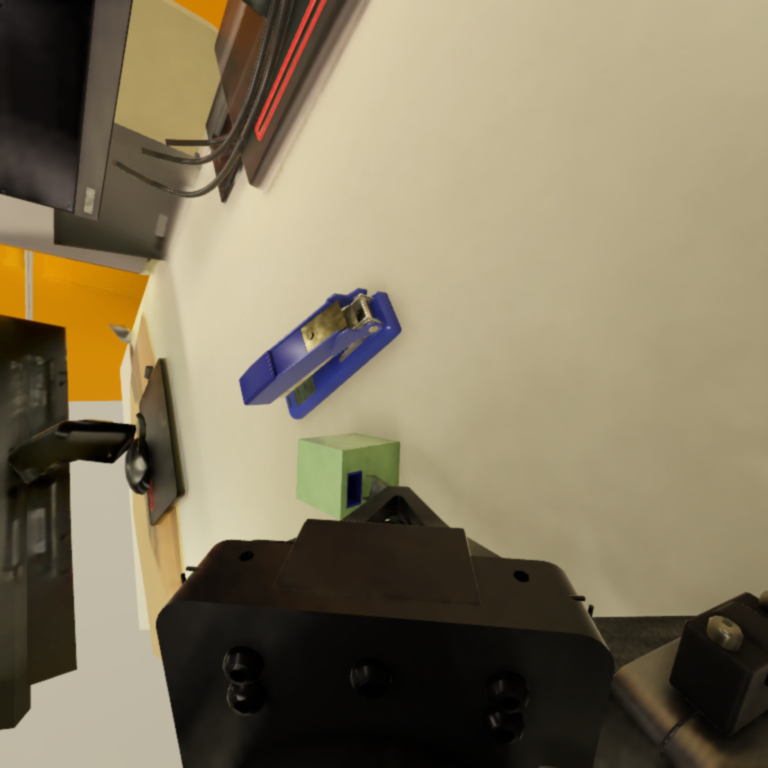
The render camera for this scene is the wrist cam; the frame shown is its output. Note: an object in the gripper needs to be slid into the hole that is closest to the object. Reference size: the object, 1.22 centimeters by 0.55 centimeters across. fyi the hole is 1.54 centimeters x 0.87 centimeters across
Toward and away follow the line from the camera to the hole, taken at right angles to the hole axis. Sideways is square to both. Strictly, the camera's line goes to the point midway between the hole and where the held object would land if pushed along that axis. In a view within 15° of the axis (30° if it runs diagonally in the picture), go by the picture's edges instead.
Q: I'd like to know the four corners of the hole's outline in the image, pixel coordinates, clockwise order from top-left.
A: x=348, y=475, x=361, y=473, x=360, y=501, x=347, y=505

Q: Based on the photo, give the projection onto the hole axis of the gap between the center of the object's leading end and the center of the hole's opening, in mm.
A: 8

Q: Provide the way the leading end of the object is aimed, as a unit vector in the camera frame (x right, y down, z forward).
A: [-0.64, -0.19, 0.75]

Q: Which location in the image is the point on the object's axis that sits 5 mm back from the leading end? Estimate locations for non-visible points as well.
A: x=373, y=490

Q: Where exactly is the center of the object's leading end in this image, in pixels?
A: x=367, y=486

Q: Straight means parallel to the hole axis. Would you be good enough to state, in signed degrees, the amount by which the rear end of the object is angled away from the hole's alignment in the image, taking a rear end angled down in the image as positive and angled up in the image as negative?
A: +11°

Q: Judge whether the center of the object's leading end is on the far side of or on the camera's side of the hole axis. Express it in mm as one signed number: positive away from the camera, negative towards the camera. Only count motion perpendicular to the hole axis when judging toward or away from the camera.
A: 1

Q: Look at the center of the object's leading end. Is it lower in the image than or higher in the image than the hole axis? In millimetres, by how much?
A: 4 mm higher

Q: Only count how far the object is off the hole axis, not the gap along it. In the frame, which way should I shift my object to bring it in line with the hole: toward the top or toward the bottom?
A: bottom

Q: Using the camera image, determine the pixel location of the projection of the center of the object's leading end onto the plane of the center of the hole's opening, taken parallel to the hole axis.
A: x=357, y=482

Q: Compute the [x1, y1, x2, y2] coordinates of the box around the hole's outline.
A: [347, 473, 361, 505]

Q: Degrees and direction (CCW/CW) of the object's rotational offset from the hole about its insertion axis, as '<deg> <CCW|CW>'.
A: 8 CW

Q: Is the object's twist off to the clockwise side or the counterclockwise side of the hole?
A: clockwise

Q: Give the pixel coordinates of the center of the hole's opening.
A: x=354, y=489
